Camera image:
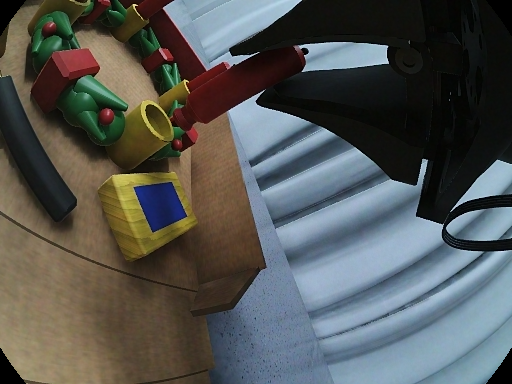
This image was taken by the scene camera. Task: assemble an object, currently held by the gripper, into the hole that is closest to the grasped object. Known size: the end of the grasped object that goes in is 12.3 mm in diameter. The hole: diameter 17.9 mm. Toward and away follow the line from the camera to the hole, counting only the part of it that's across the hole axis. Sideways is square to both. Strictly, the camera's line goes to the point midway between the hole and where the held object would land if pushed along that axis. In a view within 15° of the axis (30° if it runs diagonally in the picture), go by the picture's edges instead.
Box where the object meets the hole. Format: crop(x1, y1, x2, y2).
crop(100, 40, 280, 220)
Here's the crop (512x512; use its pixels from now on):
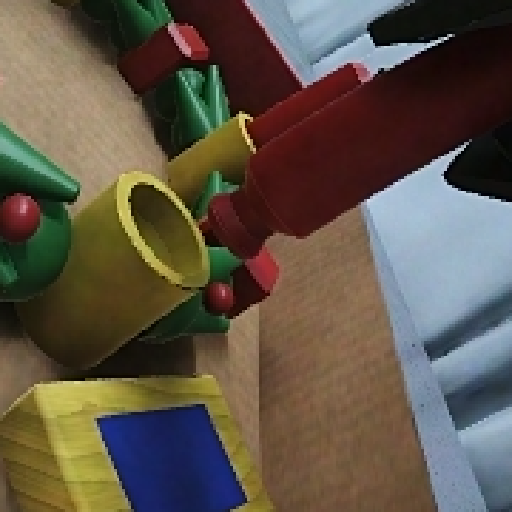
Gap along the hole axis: 8.9 mm

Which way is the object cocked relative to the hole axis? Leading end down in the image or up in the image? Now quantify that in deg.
Down, 2°

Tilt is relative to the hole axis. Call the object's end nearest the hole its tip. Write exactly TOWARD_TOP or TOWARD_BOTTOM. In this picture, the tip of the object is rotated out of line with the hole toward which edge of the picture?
TOWARD_BOTTOM

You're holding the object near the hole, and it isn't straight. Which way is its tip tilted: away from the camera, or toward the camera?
toward
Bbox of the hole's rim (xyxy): [128, 183, 201, 275]

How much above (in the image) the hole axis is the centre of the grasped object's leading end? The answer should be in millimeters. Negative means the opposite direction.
-6.3

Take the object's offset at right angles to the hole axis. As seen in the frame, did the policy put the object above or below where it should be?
Below
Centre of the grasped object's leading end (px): (226, 232)
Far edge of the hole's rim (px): (185, 216)
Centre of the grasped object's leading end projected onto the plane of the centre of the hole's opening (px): (184, 261)
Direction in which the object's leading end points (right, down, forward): [-0.87, 0.47, 0.17]
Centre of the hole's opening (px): (166, 228)
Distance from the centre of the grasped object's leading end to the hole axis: 6.4 mm
